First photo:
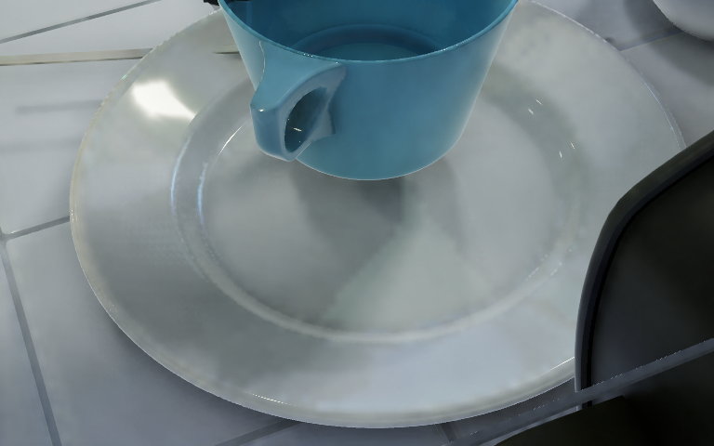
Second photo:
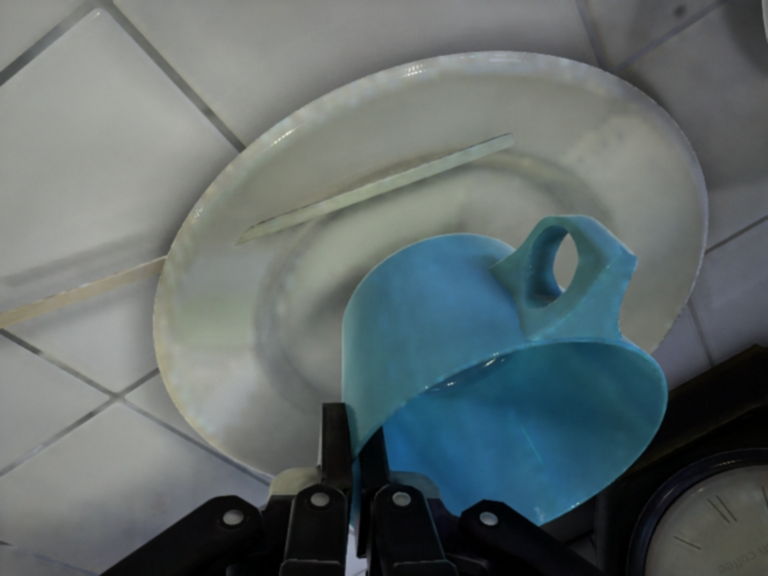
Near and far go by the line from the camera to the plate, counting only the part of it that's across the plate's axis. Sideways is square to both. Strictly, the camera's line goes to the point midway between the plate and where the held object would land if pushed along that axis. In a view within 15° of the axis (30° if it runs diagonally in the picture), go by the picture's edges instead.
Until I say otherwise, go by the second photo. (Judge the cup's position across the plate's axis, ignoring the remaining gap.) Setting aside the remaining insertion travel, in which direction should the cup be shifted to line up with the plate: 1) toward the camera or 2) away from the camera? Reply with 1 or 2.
2

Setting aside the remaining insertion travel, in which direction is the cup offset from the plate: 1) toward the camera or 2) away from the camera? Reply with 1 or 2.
1

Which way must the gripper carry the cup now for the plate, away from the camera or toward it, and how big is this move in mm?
Away from the camera, 18.6 mm.
